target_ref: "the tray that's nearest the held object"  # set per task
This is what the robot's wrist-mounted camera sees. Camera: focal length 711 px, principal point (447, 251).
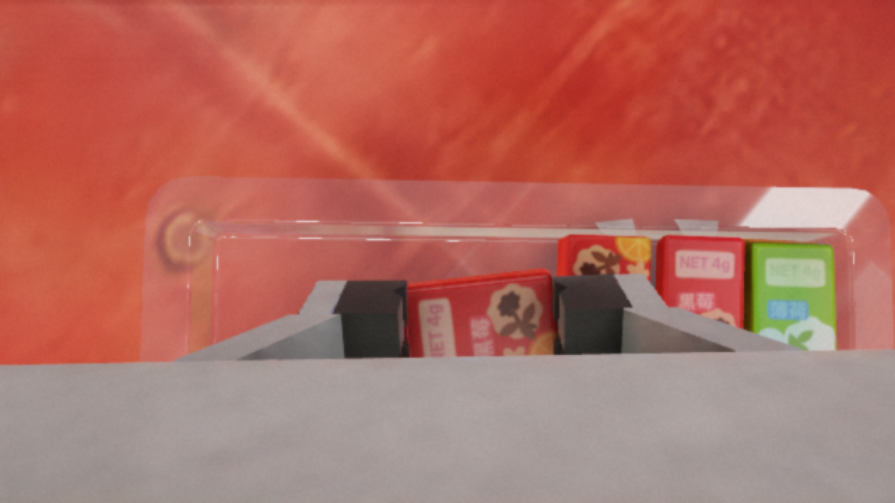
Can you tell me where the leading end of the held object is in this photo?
(480, 322)
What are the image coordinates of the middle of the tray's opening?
(530, 305)
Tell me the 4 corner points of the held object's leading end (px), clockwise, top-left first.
(401, 282), (548, 266), (558, 360), (413, 376)
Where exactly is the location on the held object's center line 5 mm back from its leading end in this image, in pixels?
(480, 329)
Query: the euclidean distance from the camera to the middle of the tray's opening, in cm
13.1 cm
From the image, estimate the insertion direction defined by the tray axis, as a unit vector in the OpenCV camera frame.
[-0.06, 0.06, 1.00]
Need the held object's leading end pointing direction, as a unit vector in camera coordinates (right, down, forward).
[0.03, -0.13, 0.99]
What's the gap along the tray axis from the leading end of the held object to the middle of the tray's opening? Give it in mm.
Hard to tell from nearly end-on: roughly 0 to 8 mm. A look from the side would help.
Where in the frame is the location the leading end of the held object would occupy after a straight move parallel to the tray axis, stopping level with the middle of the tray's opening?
(476, 320)
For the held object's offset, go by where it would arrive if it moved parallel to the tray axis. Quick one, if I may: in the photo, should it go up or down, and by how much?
Up, 3 mm
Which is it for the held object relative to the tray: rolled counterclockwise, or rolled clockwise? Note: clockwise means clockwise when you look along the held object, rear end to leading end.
Counterclockwise
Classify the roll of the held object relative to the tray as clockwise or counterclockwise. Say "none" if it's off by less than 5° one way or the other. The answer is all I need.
Counterclockwise
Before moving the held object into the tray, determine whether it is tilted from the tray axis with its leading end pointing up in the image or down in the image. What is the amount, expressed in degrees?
11° up
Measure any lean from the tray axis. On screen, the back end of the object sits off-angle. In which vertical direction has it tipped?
Down
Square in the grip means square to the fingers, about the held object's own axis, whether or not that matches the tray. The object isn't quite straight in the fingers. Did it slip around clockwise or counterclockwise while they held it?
It slipped around counterclockwise, 5 degrees.
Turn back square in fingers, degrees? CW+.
+5°
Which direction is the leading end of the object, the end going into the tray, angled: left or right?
right
